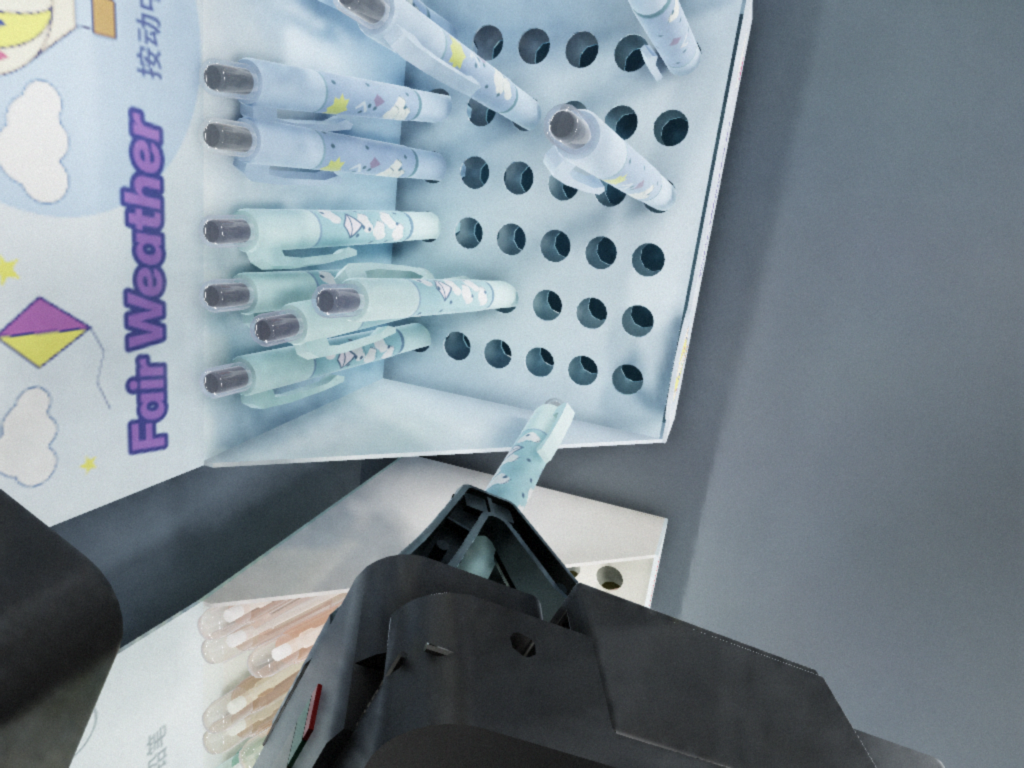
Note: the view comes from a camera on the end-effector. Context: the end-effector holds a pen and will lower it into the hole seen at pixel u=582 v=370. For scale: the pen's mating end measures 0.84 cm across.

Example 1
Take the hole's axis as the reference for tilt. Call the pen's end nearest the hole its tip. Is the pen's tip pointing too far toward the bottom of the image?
No
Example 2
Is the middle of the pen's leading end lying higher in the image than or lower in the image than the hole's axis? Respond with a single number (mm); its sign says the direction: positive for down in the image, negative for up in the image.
+8.7
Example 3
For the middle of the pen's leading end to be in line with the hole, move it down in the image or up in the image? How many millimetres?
Up, 8.7 mm
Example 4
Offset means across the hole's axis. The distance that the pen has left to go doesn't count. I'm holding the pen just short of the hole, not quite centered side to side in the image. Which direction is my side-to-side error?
Leftward.
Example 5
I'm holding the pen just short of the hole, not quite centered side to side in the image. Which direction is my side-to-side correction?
Rightward.
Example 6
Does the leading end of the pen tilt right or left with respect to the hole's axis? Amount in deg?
Left, 4.8°
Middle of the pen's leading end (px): (555, 407)
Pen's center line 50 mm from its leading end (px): (525, 462)
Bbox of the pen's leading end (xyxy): [544, 396, 567, 419]
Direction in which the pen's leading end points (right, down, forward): [0.23, -0.28, 0.93]
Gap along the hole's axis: 21.9 mm
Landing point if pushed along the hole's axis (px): (570, 392)
